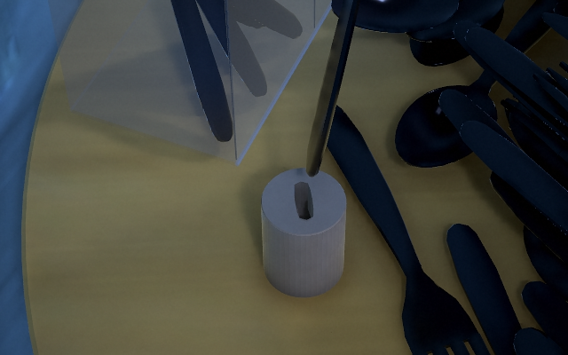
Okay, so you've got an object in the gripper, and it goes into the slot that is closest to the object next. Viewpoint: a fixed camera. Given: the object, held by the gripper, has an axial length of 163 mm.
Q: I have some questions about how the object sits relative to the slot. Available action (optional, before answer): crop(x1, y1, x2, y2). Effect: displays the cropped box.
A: crop(220, 30, 430, 240)
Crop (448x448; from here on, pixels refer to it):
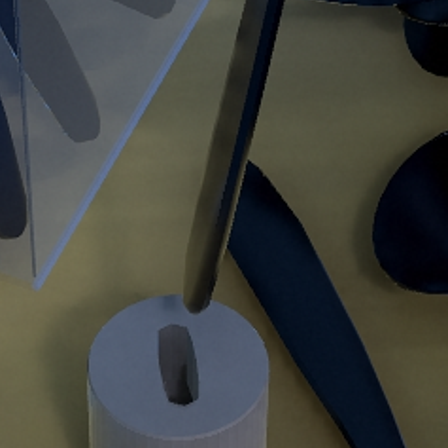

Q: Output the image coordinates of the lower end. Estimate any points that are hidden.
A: (192, 302)

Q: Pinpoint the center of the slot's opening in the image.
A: (178, 364)

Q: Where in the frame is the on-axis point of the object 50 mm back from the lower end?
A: (250, 51)

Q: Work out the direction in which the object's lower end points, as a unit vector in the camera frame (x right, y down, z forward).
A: [-0.14, 0.66, 0.73]

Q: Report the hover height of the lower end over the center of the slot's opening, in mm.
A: 13.9 mm

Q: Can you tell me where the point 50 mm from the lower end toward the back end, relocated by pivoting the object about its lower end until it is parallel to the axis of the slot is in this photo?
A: (194, 63)

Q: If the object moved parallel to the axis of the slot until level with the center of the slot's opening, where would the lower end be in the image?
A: (191, 360)

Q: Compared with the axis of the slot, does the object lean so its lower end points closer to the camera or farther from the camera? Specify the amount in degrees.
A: Closer, 3°

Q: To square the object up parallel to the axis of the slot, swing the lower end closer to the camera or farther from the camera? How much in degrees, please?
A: Farther, 3°

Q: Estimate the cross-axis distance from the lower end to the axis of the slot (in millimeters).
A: 2.2 mm
